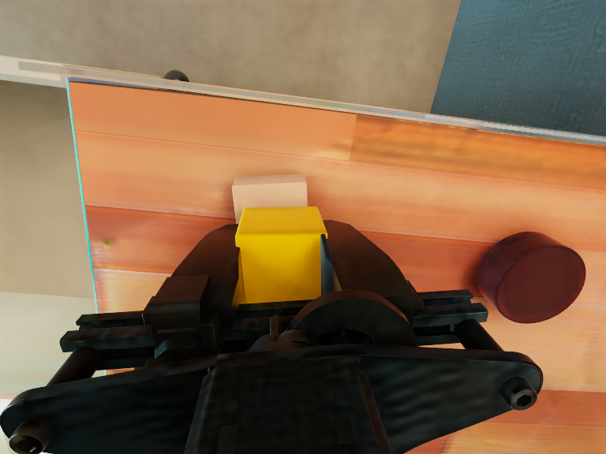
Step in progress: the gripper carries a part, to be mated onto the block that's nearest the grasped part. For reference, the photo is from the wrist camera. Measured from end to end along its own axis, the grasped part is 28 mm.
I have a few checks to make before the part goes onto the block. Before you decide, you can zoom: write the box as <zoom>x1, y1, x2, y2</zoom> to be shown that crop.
<zoom>150, 140, 340, 330</zoom>
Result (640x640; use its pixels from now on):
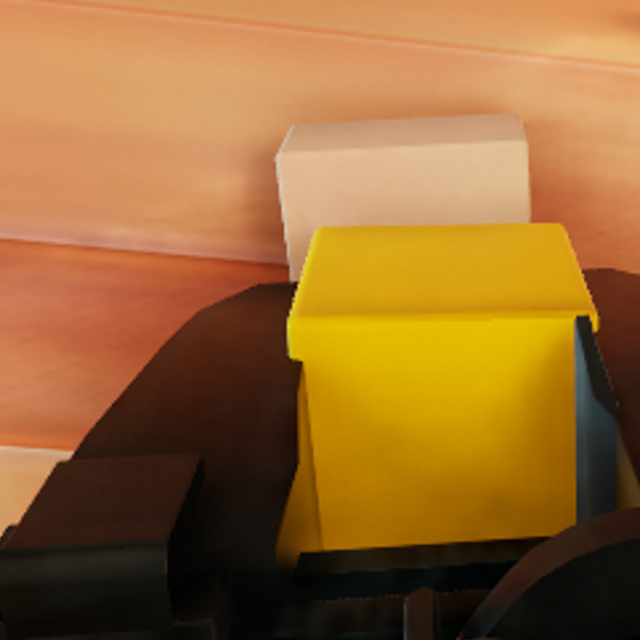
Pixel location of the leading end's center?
x=442, y=336
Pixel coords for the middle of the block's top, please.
x=411, y=265
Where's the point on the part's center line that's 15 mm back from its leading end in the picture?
x=444, y=393
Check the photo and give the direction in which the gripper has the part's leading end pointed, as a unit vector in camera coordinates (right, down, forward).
[-0.07, -0.36, 0.93]
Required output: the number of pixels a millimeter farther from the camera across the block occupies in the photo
8.0
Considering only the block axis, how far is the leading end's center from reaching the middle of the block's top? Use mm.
2.0 mm
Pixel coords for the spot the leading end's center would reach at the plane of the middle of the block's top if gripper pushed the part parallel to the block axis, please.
x=442, y=329
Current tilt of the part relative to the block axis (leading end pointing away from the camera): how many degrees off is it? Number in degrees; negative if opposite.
1
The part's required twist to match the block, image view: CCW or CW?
CCW
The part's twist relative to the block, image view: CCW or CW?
CW
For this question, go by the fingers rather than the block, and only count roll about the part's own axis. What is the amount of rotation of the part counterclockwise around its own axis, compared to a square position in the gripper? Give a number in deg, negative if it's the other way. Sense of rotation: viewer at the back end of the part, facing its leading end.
-2
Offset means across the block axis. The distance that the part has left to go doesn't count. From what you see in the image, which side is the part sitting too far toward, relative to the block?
The right
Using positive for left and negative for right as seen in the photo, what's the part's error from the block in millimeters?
-4.0 mm
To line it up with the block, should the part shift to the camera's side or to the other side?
the camera's side
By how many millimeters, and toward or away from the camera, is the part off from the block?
8.0 mm away from the camera.
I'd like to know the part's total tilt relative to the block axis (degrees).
2
